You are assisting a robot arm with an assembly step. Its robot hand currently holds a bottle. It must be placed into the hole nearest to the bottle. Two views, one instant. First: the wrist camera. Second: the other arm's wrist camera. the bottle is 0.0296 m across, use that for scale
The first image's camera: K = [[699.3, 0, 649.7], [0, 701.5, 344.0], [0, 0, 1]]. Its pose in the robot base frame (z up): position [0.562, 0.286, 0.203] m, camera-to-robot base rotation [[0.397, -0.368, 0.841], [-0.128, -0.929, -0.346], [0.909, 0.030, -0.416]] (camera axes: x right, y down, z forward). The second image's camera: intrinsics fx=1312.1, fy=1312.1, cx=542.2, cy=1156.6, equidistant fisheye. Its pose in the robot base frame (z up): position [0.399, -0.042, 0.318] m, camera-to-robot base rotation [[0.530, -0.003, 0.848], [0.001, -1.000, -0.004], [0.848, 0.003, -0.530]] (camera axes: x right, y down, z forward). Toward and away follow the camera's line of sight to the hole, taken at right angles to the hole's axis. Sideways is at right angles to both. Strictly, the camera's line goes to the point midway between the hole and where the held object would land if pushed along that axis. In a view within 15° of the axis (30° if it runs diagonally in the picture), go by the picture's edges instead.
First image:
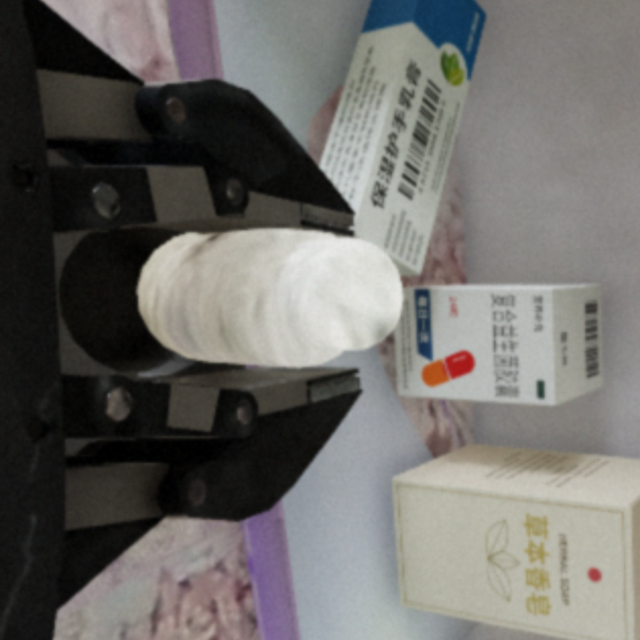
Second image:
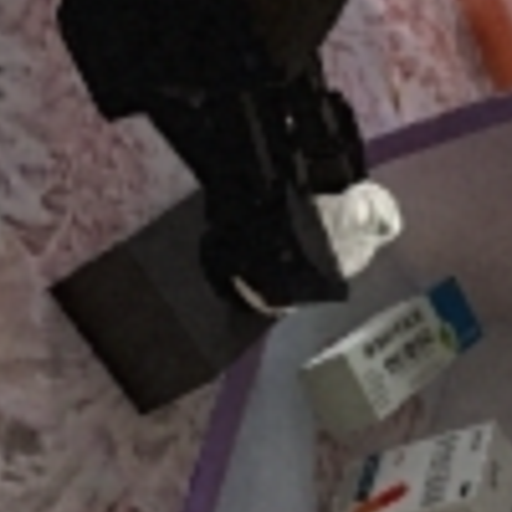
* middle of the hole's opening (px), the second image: (236, 266)
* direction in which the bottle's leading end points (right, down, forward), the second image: [-0.80, 0.03, 0.60]
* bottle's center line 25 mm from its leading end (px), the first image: (268, 295)
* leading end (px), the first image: (204, 296)
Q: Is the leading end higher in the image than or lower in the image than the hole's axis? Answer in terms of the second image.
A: lower
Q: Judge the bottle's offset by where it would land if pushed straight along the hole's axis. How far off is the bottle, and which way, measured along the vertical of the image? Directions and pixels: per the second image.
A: 9 mm toward the bottom
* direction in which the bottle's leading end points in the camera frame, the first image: [-0.87, -0.03, 0.50]
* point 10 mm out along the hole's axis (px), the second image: (257, 255)
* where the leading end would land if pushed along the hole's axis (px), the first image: (195, 296)
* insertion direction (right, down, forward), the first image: [-0.91, -0.03, 0.42]
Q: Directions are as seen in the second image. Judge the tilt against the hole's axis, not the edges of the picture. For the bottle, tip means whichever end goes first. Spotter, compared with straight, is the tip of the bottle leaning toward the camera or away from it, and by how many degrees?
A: Away from the camera, 2°
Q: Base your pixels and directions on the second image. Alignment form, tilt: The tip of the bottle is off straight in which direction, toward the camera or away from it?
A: The tip is off straight by 2° away from the camera.
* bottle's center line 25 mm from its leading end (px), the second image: (312, 248)
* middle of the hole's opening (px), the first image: (152, 297)
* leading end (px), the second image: (260, 280)
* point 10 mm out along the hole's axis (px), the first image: (180, 297)
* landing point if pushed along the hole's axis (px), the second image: (253, 284)
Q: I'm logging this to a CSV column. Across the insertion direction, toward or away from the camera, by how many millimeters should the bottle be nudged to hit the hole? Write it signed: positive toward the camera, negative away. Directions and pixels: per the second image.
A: 4
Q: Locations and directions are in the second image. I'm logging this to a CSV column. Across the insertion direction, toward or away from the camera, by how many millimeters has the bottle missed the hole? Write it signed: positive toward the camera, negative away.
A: -4
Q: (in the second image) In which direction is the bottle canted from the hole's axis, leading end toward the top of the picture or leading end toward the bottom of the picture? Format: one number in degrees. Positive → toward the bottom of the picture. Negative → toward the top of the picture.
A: +5
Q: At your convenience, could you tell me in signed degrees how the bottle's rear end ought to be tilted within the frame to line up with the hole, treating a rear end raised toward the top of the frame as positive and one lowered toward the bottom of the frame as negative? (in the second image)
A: -5°
